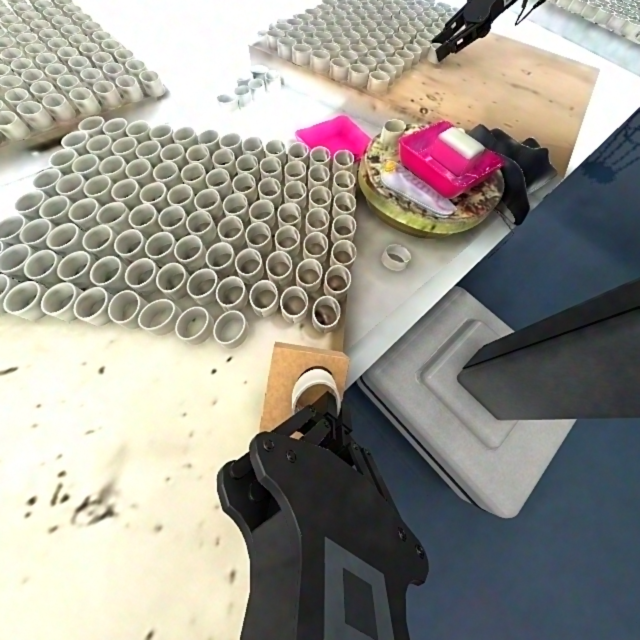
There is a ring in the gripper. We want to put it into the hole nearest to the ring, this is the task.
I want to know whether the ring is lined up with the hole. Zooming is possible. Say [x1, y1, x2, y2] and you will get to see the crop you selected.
[250, 350, 350, 450]
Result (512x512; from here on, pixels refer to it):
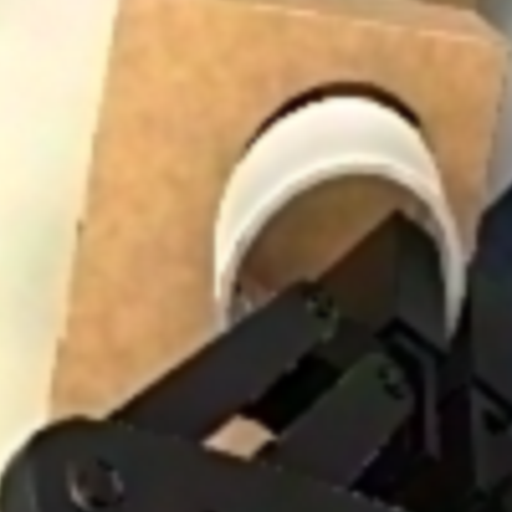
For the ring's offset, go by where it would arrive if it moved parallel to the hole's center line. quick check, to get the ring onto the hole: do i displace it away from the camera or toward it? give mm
away from the camera, 2.7 mm
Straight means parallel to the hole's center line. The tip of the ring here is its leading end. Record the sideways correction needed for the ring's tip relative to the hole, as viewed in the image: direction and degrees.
Left, 4°
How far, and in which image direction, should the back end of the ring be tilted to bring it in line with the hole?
4° to the right
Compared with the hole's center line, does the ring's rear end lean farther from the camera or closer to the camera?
Farther
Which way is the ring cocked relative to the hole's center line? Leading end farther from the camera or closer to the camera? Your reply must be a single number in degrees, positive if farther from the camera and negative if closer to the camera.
-8
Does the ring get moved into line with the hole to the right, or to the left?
right
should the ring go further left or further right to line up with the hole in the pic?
further right
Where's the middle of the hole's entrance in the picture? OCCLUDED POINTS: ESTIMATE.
[332, 208]
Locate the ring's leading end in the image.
[328, 224]
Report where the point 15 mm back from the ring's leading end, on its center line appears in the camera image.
[338, 288]
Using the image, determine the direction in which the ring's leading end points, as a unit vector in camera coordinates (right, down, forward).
[-0.10, -0.20, 0.97]
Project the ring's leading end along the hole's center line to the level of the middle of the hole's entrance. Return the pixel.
[318, 192]
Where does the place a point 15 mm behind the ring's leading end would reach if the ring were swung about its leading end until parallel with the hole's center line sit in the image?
[342, 270]
